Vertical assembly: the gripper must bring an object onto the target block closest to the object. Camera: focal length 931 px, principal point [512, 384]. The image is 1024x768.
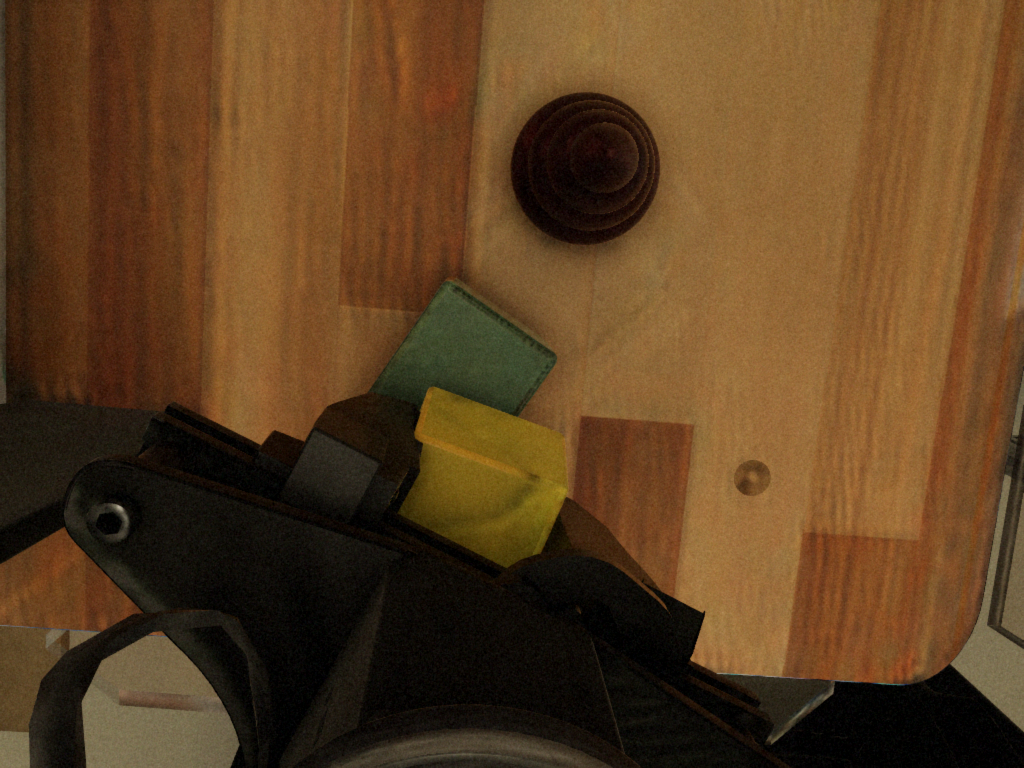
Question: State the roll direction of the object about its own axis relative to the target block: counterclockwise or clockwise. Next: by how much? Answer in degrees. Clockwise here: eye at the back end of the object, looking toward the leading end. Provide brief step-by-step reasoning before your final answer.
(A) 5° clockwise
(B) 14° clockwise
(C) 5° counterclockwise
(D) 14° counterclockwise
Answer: Across its leading end, its midline runs from [405, 447] to [539, 495]
Matched to the target block, that would run from [413, 433] to [530, 509]
So it's rolled about 14° counterclockwise
So: D
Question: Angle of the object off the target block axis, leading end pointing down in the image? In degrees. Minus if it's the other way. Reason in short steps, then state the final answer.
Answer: Leading end at [472, 472]
20 mm back along its center line: [468, 514]
If it were straight, that would be at [471, 499]
The difference has a component of 14.5 px down in the image
At about 5.31 px/mm, that's 14.5 / 5.31 = 2.7 mm
Its back end leans asin(2.7 / 20) = 8° that way, so its leading end points up in the image
So: -8
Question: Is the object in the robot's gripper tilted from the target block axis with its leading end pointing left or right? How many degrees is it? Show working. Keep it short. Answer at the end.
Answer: Leading end at [472, 472]
20 mm back along its center line: [468, 514]
If it were straight, that would be at [471, 499]
The difference has a component of 3.4 px left
At about 5.5 px/mm, that's 3.4 / 5.5 = 0.6 mm
Its back end leans asin(0.6 / 20) = 2° that way, so its leading end points right
So: Right, 2°
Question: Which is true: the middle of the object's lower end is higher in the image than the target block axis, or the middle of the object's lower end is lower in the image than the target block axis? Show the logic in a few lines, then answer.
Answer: Leading end at [472, 472], target block at [421, 436]
Gap along the axis ≈ 11.6 mm
Pushed straight on, it lands at [473, 458]
Its miss has a component of 22.4 px down in the image
Scale that way ≈ 4.55 px/mm
Offset = 22.4 / 4.55 = 4.9 mm
So: Lower
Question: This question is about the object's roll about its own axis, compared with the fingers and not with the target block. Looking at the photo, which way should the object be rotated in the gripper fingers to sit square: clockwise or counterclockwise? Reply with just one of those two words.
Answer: clockwise
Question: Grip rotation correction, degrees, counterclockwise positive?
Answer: -8°
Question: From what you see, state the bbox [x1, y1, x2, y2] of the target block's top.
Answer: [284, 278, 561, 586]
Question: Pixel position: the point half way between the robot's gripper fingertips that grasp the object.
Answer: [466, 497]
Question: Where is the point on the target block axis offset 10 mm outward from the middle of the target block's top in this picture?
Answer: [418, 446]
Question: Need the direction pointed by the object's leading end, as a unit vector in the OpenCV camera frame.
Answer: [0.00, -0.29, 0.96]
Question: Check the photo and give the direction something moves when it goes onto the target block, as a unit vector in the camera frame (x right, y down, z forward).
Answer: [-0.03, -0.16, 0.99]
